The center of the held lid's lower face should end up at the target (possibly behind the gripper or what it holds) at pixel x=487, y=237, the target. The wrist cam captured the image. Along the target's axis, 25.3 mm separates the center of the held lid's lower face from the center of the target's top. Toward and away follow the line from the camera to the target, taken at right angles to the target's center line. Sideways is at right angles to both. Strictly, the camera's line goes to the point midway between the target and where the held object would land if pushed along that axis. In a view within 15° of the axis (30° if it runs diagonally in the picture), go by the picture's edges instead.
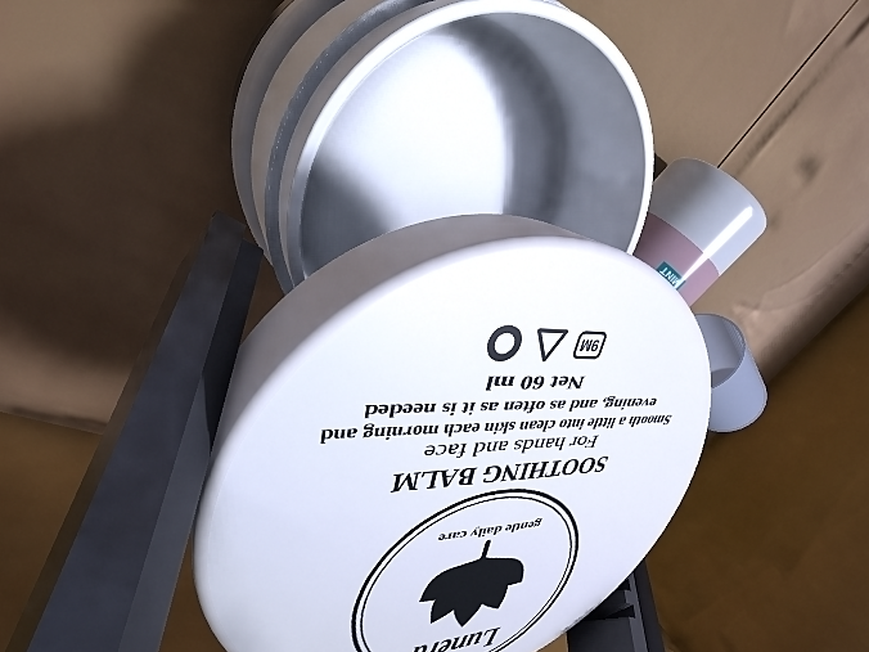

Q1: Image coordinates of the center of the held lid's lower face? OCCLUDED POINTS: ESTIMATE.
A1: [455, 460]
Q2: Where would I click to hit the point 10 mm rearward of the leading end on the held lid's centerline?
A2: [488, 506]
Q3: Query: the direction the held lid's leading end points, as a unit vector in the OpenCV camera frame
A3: [-0.37, -0.44, 0.82]
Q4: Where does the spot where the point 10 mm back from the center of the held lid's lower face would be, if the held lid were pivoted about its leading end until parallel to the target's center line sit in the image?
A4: [485, 514]
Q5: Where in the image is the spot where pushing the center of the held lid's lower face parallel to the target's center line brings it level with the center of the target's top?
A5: [400, 364]
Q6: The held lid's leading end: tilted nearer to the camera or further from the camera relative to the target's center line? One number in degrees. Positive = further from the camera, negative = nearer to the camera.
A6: +5
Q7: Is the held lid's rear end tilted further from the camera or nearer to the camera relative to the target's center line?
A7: Nearer
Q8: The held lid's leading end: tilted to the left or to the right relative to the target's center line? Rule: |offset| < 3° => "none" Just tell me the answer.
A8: Left
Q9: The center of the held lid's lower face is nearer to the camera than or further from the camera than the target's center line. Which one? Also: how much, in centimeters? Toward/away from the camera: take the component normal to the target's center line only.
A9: Further, 0.92 cm
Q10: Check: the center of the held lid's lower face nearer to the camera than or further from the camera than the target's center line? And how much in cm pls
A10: Further, 0.92 cm
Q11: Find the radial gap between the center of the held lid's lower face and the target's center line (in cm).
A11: 2.69 cm
